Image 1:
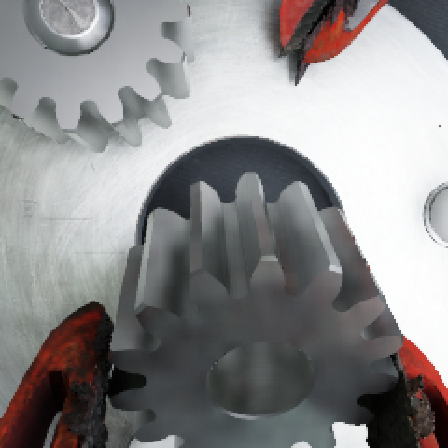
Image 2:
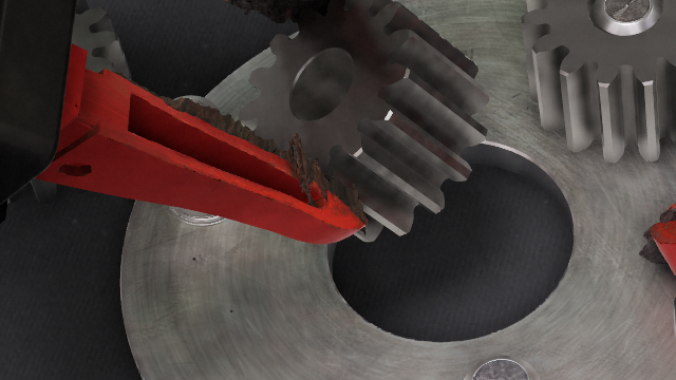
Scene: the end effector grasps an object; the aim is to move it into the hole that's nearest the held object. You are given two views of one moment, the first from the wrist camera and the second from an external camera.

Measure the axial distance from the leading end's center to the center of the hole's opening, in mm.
29.4 mm
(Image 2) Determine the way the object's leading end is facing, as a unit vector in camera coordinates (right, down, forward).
[0.63, 0.43, 0.65]
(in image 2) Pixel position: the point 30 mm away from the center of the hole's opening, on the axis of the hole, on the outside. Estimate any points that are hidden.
[432, 145]
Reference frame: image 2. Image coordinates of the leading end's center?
[403, 144]
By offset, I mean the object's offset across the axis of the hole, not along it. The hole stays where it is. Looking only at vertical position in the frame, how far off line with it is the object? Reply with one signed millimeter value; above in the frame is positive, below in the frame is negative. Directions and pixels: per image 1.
-5.7 mm
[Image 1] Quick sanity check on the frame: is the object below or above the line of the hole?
Below
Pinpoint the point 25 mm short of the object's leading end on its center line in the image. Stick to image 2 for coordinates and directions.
[322, 85]
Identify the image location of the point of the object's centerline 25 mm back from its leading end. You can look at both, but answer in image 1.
[261, 380]
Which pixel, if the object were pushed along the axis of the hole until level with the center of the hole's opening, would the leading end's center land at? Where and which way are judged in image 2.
[421, 233]
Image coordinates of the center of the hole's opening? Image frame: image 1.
[245, 243]
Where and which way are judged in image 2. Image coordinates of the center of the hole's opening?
[449, 237]
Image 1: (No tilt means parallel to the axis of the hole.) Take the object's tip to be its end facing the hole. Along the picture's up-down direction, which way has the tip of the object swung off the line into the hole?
Upward
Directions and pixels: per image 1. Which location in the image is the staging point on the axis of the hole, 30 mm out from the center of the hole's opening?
[256, 247]
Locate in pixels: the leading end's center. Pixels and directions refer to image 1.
[246, 278]
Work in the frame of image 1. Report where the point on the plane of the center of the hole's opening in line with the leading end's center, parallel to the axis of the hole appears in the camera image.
[238, 267]
